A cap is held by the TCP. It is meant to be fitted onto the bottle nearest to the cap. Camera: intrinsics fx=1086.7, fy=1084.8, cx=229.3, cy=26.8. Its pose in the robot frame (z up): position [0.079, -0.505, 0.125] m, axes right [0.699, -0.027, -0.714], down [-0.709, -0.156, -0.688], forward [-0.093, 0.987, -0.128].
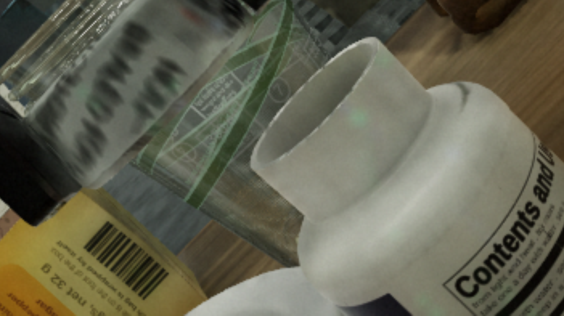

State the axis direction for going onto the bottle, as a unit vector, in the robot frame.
[0.00, 0.00, -1.00]
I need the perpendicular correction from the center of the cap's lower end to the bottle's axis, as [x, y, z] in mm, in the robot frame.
[15.7, 8.3, 0.0]
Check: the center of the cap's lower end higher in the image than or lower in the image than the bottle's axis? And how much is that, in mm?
16.7 mm lower
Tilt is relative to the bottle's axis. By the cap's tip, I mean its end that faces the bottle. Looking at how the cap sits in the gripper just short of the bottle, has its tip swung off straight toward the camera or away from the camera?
Its tip has swung 5.3° toward the camera.
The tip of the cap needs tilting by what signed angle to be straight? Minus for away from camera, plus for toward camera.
-5.3°
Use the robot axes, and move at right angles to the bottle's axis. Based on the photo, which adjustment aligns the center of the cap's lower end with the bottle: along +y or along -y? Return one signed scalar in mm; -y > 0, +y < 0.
-8.3
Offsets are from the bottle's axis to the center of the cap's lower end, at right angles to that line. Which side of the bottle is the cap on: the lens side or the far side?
the lens side
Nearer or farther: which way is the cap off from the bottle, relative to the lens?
Nearer
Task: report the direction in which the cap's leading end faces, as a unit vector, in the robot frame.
[0.00, -0.09, -1.00]
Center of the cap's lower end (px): (175, 107)
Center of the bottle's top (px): (312, 101)
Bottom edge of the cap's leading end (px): (92, 192)
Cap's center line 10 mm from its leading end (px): (132, 65)
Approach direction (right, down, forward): [0.71, 0.69, 0.13]
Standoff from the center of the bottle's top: 17.5 mm
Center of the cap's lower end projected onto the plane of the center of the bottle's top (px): (251, 179)
